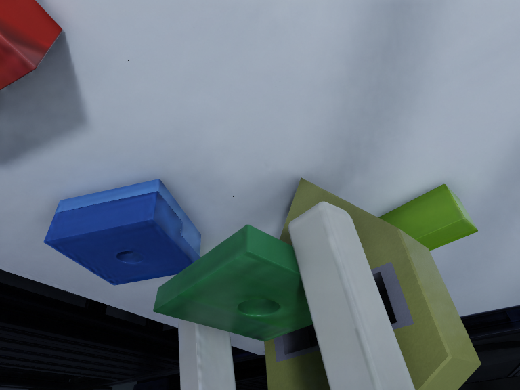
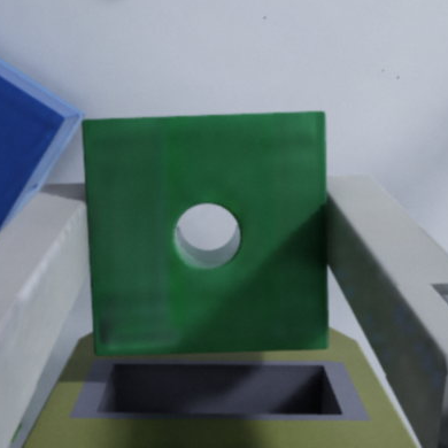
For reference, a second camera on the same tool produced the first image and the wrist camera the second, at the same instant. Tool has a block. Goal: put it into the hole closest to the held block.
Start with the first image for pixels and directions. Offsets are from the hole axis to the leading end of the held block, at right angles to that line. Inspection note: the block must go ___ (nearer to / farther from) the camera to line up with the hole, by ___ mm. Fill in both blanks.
Nearer to, 4 mm

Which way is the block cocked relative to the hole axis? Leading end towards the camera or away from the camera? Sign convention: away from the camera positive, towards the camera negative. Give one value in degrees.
-4

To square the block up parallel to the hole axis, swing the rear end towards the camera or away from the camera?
Towards
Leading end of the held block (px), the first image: (307, 303)
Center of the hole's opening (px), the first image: (329, 316)
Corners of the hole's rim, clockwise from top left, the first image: (279, 311), (380, 271), (397, 322), (284, 354)
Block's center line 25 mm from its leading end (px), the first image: (267, 287)
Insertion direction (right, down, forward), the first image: [0.72, 0.38, 0.57]
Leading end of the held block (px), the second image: (211, 336)
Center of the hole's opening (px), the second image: (218, 387)
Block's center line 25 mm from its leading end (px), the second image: (208, 246)
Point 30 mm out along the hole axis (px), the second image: (219, 281)
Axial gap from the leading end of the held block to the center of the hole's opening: 12 mm
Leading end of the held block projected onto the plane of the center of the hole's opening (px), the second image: (211, 377)
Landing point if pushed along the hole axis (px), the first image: (323, 307)

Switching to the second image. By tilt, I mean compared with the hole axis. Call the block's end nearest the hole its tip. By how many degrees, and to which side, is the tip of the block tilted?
2° to the right
